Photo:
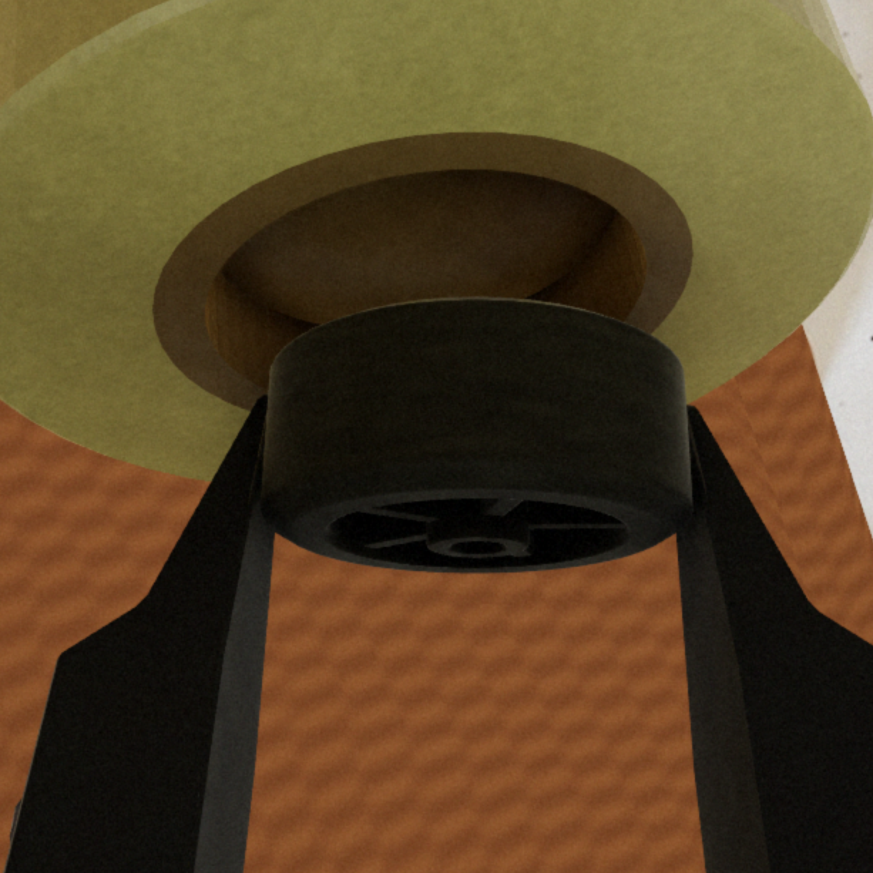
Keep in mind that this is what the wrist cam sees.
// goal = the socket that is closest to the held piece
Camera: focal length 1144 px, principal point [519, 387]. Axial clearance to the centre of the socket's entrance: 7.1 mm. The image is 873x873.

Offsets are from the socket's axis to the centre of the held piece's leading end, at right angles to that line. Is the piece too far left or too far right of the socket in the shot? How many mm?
Right, 3.8 mm
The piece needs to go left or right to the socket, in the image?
Left
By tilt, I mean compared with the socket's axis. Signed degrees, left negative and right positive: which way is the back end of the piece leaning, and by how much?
-9°
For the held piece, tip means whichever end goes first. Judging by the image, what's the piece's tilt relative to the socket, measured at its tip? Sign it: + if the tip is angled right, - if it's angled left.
9°
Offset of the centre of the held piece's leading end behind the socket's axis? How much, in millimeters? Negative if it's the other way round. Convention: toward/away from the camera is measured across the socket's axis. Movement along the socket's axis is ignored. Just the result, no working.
-0.1
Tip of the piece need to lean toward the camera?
No
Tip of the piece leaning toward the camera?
Yes
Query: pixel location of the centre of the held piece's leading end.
[478, 362]
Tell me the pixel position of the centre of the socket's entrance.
[431, 309]
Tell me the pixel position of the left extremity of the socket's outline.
[213, 345]
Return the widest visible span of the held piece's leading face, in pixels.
378 px
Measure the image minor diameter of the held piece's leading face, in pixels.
139 px
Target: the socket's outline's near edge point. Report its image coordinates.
[405, 174]
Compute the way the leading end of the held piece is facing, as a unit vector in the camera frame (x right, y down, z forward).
[-0.01, -0.94, 0.35]
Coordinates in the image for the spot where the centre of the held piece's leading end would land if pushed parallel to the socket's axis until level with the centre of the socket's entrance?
[467, 303]
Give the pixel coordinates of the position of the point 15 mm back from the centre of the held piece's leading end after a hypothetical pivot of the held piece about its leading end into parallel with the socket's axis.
[502, 498]
